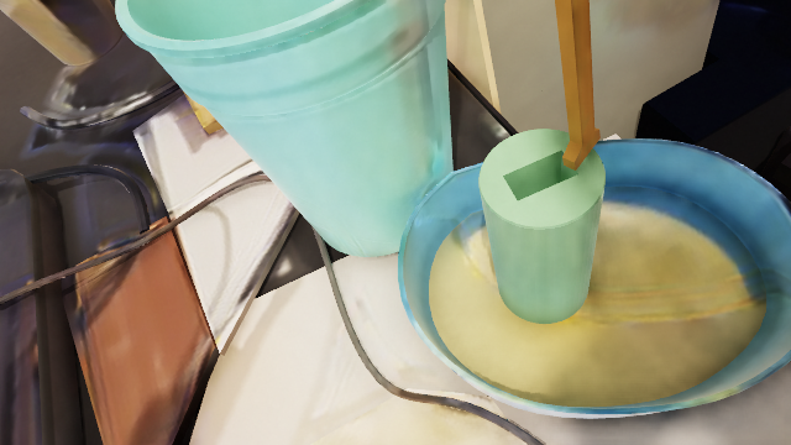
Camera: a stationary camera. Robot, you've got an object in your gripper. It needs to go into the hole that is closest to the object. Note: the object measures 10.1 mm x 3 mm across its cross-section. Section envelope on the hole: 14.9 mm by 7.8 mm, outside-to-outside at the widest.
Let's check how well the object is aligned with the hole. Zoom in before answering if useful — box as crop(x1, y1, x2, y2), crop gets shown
crop(480, 0, 740, 260)
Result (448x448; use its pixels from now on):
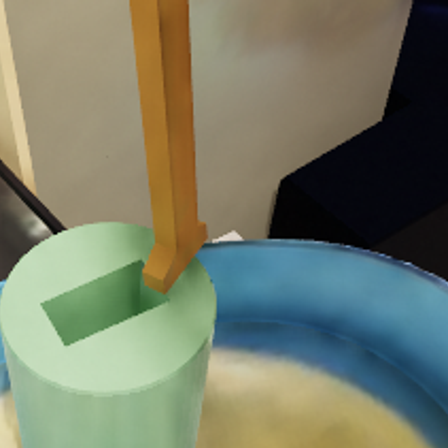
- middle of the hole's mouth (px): (103, 302)
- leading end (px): (176, 262)
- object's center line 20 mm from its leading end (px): (167, 152)
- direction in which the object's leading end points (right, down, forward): [0.34, 0.50, 0.80]
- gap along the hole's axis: 3 mm
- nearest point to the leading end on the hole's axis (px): (103, 290)
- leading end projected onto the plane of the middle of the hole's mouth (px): (175, 274)

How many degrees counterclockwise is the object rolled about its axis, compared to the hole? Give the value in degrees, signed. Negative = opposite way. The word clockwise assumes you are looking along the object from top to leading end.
29

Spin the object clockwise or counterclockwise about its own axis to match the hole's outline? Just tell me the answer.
clockwise

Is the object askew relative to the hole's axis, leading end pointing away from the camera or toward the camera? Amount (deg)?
1 degree away

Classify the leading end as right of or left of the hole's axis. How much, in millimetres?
9 mm right

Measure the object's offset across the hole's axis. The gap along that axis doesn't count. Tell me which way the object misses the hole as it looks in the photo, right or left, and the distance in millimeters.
Right, 9 millimeters

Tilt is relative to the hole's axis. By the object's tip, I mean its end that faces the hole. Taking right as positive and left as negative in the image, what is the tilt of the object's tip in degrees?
6°

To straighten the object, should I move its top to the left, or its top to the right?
Top to the right

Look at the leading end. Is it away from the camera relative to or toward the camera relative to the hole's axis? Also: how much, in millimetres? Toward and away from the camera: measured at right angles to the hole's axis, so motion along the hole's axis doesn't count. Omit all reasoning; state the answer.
4 mm away

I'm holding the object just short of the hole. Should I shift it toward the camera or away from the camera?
I should shift it toward the camera.
